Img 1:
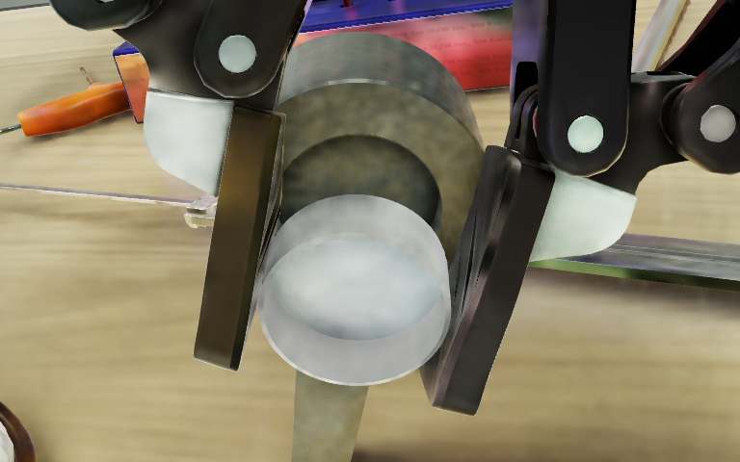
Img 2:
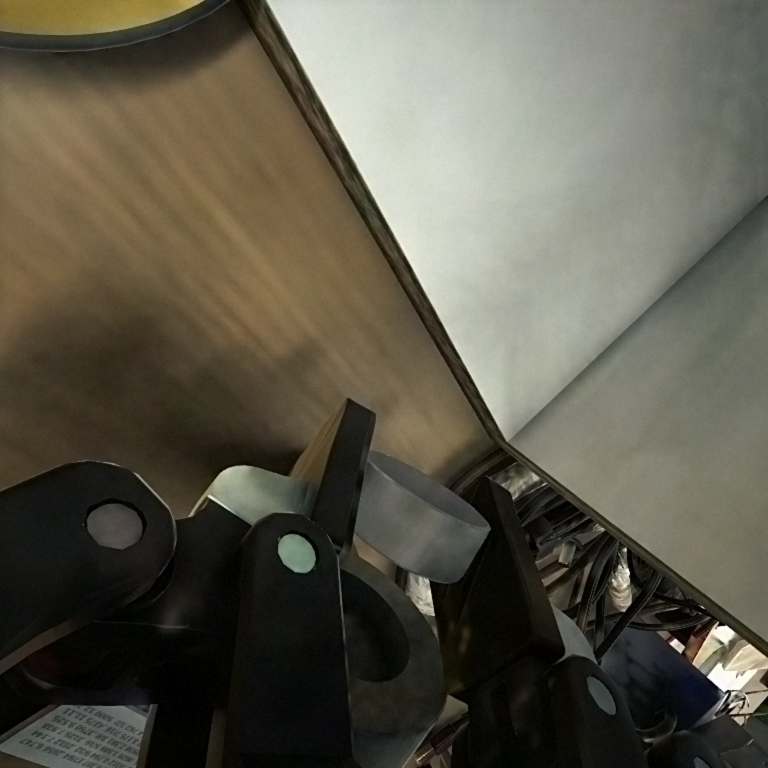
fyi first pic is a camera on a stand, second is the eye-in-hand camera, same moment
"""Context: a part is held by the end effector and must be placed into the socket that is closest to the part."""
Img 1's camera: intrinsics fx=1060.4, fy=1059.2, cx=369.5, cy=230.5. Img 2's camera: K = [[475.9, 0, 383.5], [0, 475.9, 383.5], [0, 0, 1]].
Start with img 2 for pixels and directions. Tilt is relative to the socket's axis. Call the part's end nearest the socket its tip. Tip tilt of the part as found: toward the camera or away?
As found, the tip is tilted 7° toward the camera.

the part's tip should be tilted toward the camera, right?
no
